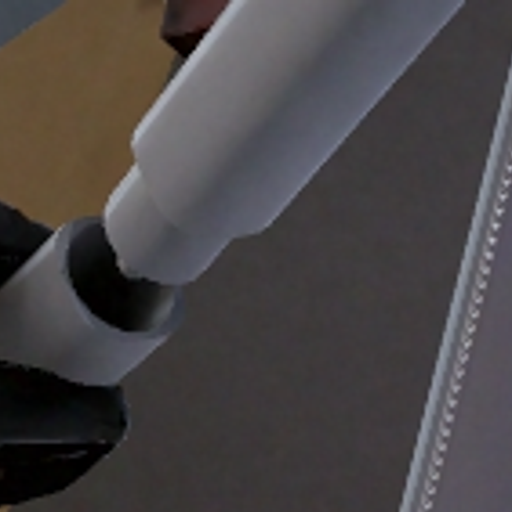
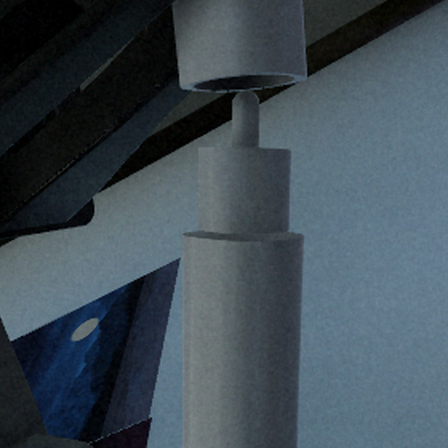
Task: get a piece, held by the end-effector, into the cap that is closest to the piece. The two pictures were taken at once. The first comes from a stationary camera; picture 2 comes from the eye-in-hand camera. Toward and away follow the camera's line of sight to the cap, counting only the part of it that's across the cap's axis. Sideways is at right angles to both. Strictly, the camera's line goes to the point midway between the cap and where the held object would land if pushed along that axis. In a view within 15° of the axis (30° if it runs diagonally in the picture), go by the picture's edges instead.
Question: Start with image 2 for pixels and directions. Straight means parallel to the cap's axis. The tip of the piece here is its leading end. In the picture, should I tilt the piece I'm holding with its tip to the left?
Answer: Yes
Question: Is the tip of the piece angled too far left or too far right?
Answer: Too far right
